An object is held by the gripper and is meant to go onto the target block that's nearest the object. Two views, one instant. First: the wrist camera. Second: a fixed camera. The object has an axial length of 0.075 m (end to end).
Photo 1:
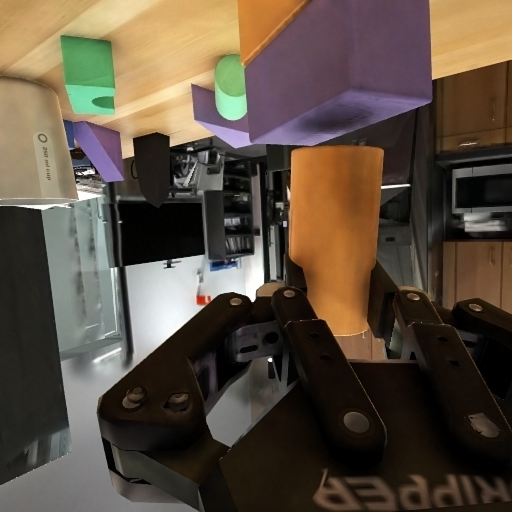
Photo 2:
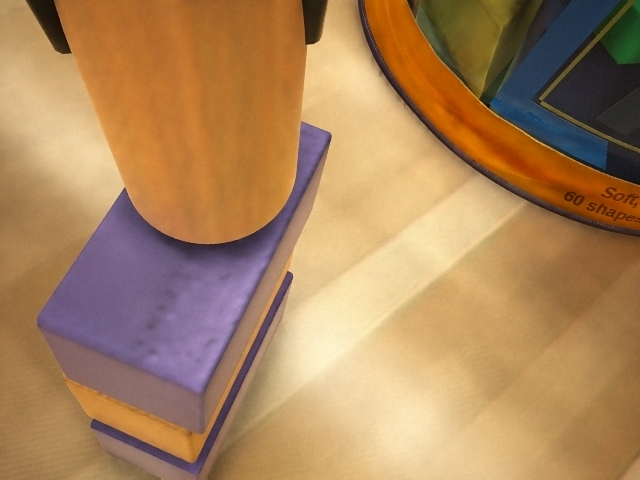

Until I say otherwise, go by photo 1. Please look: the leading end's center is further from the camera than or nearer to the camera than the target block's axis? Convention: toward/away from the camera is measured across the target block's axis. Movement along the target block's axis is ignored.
nearer
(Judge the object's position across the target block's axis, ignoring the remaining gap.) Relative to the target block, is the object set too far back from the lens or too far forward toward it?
Too far forward toward the lens, 5 mm.
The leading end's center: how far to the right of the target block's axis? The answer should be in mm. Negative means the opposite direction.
4
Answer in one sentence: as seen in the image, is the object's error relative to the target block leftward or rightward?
Its error is rightward.
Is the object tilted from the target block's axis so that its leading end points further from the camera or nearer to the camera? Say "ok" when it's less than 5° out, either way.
ok
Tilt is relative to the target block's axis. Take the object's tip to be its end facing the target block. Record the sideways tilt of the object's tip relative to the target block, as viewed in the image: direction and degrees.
Right, 5°
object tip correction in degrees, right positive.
-5
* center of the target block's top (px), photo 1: (326, 126)
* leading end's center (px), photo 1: (336, 150)
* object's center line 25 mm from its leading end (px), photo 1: (333, 209)
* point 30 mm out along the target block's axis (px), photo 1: (329, 196)
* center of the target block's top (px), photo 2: (200, 214)
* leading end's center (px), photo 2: (211, 166)
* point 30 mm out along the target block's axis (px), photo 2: (198, 133)
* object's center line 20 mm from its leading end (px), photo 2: (204, 114)
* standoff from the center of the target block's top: 11 mm
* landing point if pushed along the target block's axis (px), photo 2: (211, 194)
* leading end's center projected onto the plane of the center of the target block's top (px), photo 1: (335, 122)
